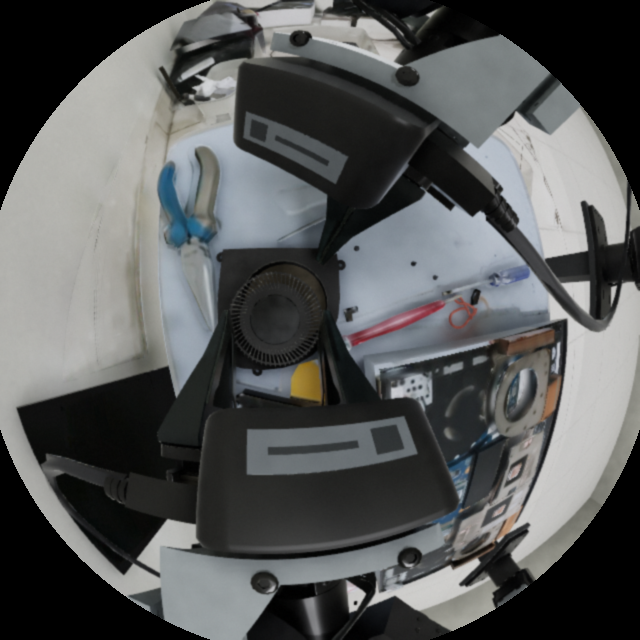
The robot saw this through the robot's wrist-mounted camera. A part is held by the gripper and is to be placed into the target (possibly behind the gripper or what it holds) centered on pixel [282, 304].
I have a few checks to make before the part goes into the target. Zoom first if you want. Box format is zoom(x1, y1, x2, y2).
zoom(220, 240, 410, 430)
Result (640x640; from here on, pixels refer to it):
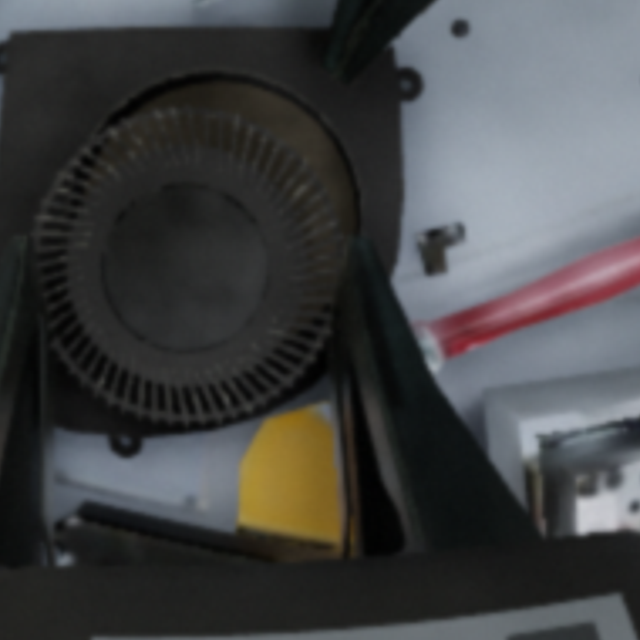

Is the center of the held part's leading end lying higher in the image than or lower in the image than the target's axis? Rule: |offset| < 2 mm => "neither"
lower

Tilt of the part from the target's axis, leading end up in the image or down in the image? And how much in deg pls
2° up

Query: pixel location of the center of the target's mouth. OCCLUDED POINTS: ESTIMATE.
[212, 218]

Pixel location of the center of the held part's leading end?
[186, 266]

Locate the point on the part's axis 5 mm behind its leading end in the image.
[185, 269]

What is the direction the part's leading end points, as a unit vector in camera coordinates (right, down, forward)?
[-0.15, -0.09, 0.98]

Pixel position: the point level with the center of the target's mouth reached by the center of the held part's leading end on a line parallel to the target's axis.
[195, 263]

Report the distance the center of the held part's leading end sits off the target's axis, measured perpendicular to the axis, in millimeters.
9.8
